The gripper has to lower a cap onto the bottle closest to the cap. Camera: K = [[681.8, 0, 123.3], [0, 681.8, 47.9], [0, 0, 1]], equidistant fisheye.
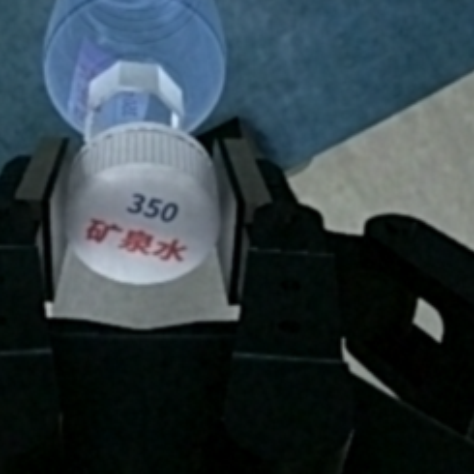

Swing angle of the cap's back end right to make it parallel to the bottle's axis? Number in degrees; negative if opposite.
0

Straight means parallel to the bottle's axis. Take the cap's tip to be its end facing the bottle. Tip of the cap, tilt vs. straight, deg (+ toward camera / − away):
-3°

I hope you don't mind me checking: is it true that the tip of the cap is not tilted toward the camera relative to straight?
Yes

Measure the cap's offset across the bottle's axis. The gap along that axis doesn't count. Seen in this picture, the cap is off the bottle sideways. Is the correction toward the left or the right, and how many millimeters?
Toward the left, 2.4 mm

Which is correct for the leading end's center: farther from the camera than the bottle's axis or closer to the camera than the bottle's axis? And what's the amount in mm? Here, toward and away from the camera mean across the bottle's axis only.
5.2 mm closer

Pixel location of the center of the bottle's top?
(133, 128)

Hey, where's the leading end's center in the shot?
(142, 183)

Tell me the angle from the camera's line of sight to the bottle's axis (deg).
34

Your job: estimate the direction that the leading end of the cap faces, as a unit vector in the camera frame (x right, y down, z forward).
[0.03, -0.42, 0.91]

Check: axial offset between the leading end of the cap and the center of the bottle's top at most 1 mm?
No

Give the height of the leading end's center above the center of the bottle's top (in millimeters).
29.8

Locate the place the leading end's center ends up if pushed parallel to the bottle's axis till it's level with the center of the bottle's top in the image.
(142, 112)
